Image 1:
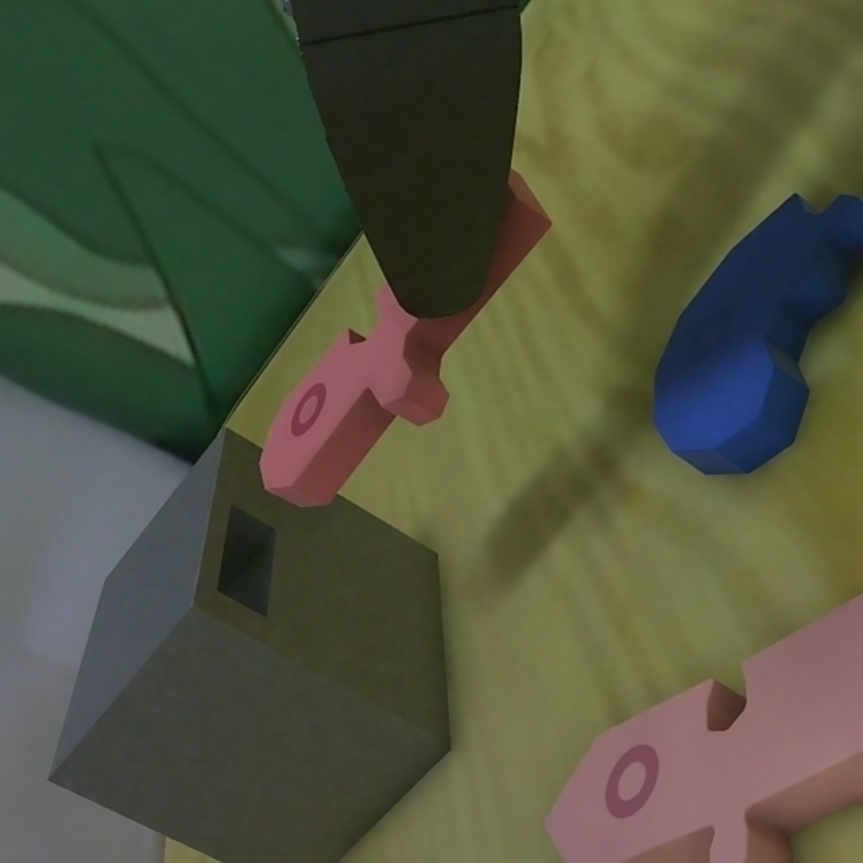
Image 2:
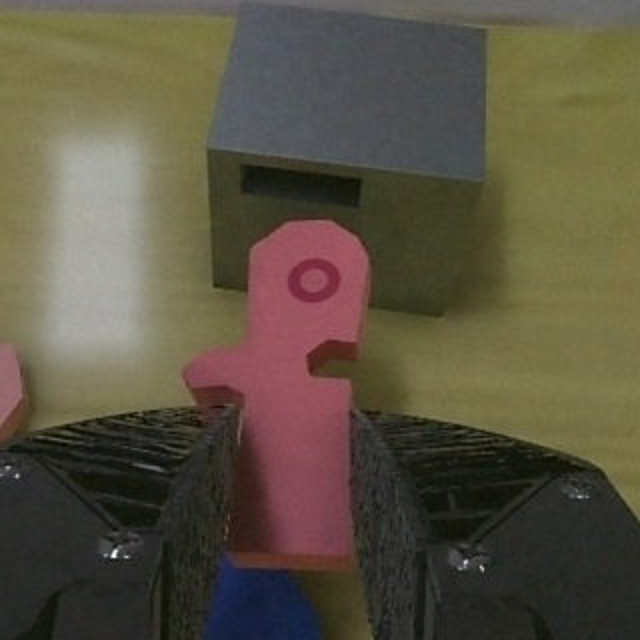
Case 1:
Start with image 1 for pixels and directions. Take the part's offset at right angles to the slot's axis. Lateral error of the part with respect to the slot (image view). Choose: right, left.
Left

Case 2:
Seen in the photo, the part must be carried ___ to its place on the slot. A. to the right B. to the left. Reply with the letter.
A

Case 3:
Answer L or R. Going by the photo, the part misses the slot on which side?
L

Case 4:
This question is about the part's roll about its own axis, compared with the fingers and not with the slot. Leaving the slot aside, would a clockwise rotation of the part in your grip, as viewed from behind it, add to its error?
No

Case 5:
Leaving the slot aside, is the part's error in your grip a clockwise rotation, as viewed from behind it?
No

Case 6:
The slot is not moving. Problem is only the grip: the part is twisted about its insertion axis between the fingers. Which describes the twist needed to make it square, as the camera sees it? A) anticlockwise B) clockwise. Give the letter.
B

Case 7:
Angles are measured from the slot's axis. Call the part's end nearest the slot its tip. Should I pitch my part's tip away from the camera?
Yes.

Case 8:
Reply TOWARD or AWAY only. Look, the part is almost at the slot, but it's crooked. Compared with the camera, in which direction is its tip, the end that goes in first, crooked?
TOWARD

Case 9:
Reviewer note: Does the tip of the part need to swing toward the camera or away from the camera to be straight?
The tip needs to swing 3° away from the camera.

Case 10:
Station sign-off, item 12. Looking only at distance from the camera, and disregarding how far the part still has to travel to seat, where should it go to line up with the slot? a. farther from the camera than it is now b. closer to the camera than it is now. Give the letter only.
b

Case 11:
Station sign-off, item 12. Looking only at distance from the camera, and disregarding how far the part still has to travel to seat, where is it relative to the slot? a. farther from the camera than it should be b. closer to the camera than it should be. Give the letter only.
a

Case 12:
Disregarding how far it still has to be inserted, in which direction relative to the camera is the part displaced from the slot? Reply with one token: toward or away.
away

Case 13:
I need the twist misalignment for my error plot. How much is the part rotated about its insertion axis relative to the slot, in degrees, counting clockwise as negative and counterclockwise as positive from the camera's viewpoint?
9°
